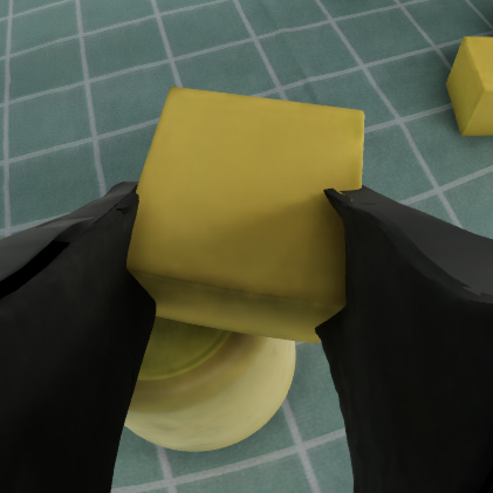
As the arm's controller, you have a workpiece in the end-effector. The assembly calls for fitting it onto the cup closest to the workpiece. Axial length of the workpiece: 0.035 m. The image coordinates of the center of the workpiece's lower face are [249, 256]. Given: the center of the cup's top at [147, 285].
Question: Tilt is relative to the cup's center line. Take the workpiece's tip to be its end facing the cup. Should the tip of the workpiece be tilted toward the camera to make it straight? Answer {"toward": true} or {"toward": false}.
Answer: {"toward": true}

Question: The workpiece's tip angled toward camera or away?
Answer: away

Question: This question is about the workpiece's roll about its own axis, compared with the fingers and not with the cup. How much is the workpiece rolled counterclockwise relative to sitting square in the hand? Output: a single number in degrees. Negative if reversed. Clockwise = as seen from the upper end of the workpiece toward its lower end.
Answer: -11

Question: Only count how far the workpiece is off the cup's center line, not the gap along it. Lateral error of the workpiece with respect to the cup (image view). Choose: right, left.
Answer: Right

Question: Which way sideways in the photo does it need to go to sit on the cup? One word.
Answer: left

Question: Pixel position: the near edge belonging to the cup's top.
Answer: [181, 399]

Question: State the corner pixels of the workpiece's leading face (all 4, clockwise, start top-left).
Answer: [189, 177], [336, 198], [319, 344], [153, 316]

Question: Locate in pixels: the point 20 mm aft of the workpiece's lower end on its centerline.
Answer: [249, 220]

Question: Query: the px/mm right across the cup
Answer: 4.4

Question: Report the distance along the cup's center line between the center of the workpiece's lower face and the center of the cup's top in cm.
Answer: 0.4 cm

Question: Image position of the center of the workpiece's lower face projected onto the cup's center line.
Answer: [144, 279]
